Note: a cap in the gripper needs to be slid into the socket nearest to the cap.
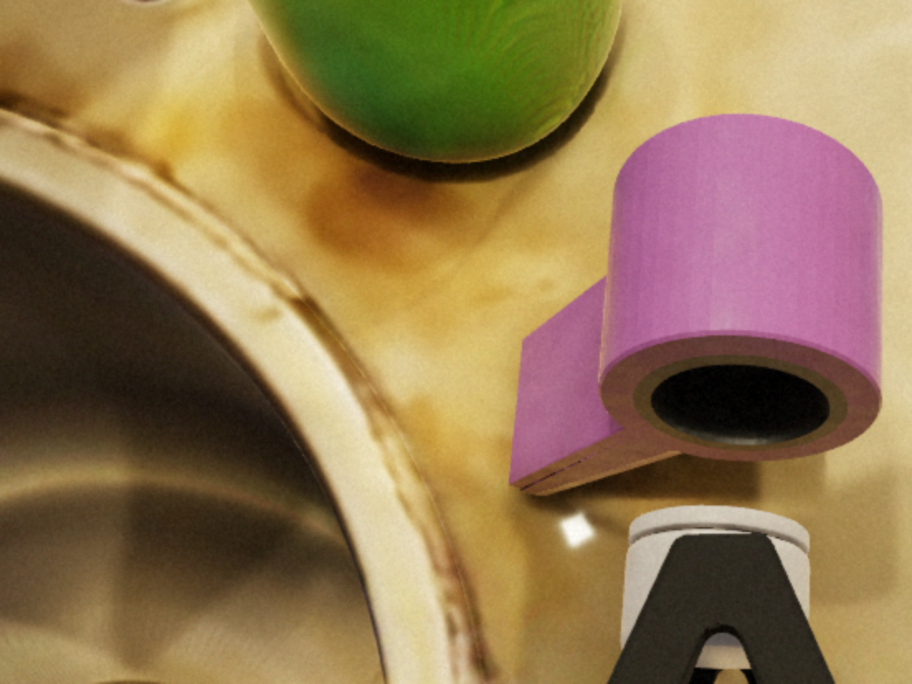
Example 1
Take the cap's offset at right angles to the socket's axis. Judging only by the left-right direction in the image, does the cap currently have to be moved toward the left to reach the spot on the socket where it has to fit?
No
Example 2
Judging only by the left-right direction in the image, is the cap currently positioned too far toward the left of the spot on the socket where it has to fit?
Yes
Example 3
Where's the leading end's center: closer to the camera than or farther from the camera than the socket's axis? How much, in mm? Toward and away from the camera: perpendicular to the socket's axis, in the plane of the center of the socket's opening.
1 mm closer
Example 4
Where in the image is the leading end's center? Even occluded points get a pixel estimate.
(720, 533)
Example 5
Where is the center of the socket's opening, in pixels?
(740, 409)
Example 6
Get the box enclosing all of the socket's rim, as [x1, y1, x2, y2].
[651, 364, 830, 444]
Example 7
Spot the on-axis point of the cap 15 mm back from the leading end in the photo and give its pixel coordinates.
(716, 619)
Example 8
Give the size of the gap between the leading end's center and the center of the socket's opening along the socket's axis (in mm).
23
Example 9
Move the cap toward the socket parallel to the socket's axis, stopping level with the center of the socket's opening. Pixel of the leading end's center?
(725, 406)
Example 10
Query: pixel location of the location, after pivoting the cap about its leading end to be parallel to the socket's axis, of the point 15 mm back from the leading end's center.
(716, 619)
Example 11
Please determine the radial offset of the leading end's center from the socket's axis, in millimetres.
3
